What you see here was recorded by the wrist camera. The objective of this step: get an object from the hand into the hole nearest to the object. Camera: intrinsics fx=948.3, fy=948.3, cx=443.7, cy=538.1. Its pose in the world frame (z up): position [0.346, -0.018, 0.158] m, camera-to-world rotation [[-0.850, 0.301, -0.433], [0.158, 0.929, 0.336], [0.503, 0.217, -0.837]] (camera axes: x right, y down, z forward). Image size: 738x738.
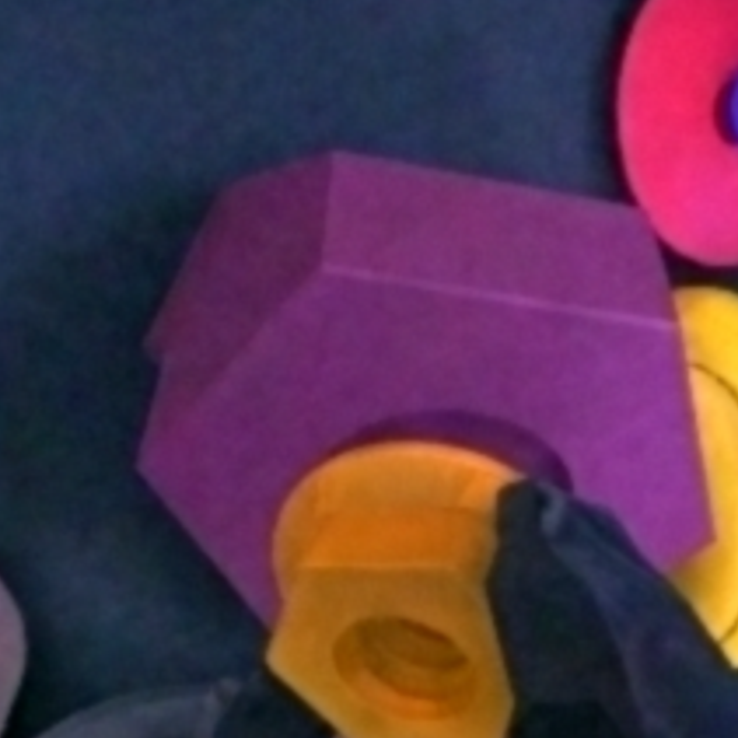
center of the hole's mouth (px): [441, 509]
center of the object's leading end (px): [437, 581]
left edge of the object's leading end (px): [280, 556]
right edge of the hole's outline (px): [574, 506]
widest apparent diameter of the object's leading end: 337 px
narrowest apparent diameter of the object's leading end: 243 px
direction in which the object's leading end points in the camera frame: [0.24, -0.62, 0.75]
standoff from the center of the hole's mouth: 27.5 mm
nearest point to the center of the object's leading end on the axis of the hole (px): [445, 681]
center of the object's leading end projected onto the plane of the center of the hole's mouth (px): [434, 401]
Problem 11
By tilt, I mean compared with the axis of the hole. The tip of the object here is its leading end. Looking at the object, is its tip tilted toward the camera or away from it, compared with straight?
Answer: away
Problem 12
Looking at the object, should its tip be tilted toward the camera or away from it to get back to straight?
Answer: toward
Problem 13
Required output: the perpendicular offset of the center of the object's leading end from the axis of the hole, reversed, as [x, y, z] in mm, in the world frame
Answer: [-3.4, 16.9, -9.3]
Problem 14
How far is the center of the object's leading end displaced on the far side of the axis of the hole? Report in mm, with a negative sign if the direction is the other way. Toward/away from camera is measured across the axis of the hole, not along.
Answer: -19.6
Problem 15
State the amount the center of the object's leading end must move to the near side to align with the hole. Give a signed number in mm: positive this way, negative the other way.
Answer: -19.6
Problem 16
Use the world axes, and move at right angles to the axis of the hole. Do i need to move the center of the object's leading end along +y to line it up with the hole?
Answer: yes
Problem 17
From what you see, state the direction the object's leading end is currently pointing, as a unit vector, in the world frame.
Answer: [-0.71, -0.28, -0.64]
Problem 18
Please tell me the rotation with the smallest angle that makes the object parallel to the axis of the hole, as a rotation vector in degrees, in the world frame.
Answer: [-7, -11, 13]
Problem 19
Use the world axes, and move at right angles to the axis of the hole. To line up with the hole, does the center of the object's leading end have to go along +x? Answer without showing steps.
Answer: no
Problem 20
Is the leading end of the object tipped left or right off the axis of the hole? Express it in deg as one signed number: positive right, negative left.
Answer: 15
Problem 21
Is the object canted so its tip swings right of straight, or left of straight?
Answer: Right
